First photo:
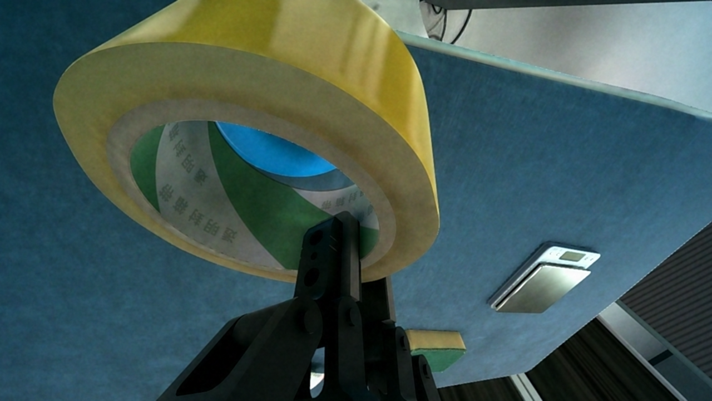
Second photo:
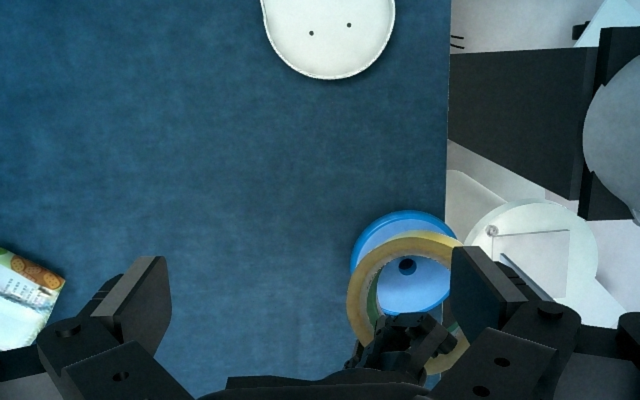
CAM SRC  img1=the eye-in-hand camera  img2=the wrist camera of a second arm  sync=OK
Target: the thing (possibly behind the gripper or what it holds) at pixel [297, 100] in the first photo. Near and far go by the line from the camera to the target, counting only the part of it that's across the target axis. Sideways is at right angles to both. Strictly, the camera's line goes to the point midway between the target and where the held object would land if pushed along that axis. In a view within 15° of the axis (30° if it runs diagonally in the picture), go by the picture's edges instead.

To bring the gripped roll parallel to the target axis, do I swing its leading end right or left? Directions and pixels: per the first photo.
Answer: Left
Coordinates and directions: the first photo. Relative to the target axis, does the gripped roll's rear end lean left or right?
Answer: Left
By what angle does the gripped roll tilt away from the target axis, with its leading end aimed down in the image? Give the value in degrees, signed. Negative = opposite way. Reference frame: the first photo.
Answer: -16
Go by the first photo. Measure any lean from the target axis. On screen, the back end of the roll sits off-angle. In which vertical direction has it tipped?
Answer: Down
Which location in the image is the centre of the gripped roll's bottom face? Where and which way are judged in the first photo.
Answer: (300, 132)
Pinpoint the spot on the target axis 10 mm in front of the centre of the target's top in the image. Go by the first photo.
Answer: (297, 105)
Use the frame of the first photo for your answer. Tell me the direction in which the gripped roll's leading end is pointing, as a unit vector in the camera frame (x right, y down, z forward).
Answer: [0.12, -0.78, 0.61]
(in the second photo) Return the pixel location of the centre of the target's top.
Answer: (407, 267)
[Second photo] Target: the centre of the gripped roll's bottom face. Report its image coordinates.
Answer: (420, 291)
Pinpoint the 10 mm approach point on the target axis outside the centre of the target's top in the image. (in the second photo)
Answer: (410, 271)
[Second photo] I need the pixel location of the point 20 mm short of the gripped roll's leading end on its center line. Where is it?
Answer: (417, 296)
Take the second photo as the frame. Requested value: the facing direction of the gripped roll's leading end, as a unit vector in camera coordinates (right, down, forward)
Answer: [0.30, -0.03, 0.95]
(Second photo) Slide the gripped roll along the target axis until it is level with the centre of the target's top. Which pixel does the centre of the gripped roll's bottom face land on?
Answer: (407, 267)
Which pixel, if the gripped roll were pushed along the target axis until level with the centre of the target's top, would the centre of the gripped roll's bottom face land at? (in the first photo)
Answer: (298, 101)
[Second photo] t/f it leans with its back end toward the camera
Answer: true
